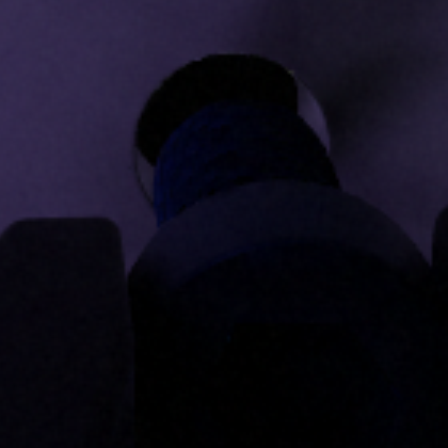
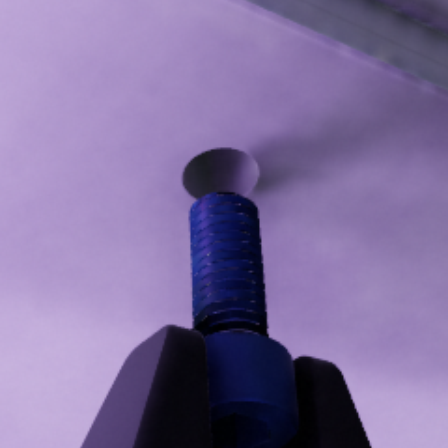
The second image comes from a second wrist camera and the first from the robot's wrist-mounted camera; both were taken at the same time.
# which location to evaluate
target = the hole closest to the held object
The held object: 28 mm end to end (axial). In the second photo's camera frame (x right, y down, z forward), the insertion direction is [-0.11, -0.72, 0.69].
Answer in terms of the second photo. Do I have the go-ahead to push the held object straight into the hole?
Not yet. Swing the held object's rear end 4° to the right and 4° toward the viewer, pivoting on its leading end. Then push it straight in.
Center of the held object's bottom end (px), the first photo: (241, 181)
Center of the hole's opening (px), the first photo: (232, 149)
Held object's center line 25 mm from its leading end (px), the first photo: (287, 369)
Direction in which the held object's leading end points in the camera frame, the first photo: [-0.01, -0.19, 0.98]
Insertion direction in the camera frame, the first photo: [-0.02, -0.10, 1.00]
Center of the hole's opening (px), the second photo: (220, 176)
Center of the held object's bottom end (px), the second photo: (223, 211)
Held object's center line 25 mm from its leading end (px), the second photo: (236, 402)
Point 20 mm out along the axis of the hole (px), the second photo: (240, 307)
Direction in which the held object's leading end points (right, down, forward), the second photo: [-0.06, -0.77, 0.63]
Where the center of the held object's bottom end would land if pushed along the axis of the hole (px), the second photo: (218, 180)
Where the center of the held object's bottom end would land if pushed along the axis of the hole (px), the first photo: (232, 161)
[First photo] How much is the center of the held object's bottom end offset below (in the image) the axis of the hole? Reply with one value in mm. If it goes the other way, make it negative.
0.6
